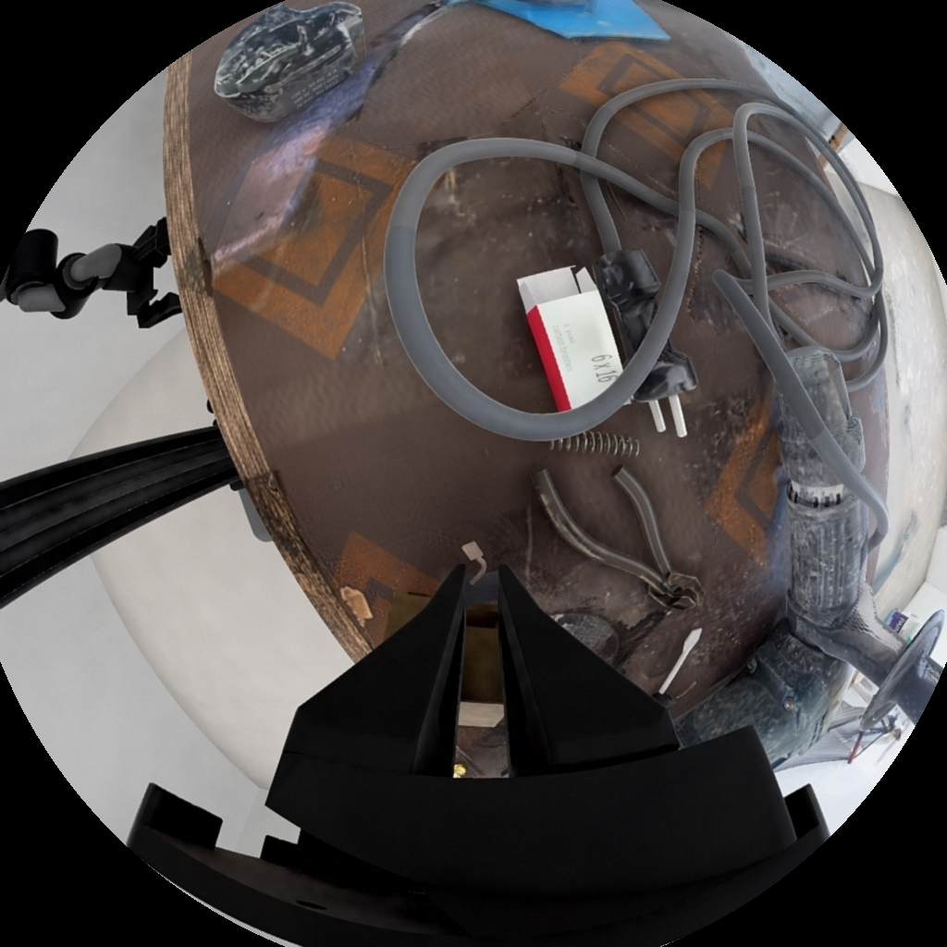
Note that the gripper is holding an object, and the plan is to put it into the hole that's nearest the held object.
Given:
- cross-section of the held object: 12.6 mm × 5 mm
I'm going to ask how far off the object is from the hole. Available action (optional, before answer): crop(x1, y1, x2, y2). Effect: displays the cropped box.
crop(420, 510, 550, 640)
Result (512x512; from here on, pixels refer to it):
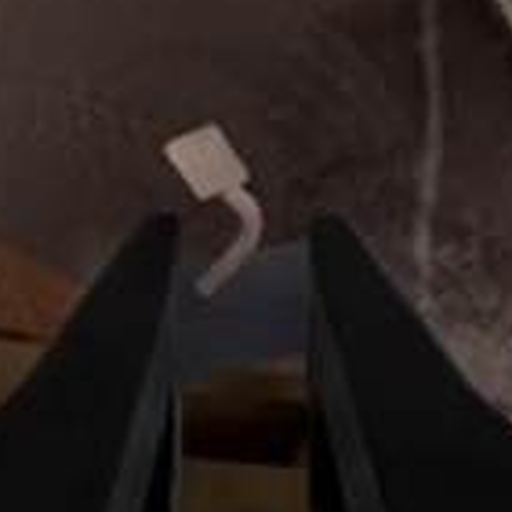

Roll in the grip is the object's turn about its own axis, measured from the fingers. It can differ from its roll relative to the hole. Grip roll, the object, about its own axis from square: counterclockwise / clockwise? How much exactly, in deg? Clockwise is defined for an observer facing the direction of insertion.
Counterclockwise, 11.9 degrees

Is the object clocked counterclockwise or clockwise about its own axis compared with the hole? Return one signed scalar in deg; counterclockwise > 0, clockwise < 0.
13.5

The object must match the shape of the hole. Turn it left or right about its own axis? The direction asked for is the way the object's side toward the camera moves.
Left

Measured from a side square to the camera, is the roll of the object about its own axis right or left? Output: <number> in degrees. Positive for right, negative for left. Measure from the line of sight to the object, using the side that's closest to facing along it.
9.5

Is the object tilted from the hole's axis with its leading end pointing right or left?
Right

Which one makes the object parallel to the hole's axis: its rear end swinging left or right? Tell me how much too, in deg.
Right, 9.1 degrees

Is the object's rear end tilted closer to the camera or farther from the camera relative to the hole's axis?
Closer

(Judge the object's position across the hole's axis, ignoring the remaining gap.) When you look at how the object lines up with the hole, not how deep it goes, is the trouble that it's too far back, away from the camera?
No

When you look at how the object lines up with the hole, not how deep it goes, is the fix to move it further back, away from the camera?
Yes
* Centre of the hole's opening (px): (237, 428)
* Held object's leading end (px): (243, 342)
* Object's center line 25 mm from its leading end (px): (235, 165)
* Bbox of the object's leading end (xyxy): [167, 305, 321, 380]
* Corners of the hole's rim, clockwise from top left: (160, 387), (316, 402), (317, 469), (155, 454)
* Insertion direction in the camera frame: [-0.14, 0.80, 0.58]
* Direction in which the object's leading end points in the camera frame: [0.04, 0.78, 0.63]
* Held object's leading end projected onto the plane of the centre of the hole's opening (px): (219, 429)
